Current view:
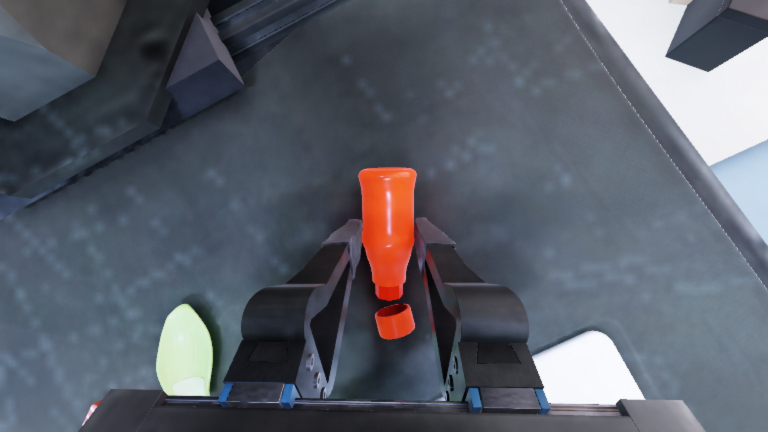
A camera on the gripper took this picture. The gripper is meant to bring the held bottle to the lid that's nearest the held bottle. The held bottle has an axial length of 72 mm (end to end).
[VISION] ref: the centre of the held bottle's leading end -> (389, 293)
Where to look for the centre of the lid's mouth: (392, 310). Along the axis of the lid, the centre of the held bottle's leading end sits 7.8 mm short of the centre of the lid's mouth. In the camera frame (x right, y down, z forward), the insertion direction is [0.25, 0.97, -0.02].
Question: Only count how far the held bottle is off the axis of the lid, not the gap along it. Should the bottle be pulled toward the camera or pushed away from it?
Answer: pulled
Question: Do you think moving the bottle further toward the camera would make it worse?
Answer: No
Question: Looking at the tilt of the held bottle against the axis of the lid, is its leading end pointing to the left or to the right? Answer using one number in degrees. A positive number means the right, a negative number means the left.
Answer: -12
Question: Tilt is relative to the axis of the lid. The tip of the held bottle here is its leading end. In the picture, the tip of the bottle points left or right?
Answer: left
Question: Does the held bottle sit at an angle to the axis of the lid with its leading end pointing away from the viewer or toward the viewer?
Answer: Away
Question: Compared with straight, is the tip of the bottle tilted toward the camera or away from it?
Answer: The tip is tilted 15° away from the camera.
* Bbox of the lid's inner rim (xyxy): [377, 304, 407, 316]
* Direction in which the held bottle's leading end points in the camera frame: [0.02, 0.97, 0.22]
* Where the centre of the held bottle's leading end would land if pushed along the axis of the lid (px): (392, 307)
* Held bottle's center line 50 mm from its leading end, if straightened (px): (367, 210)
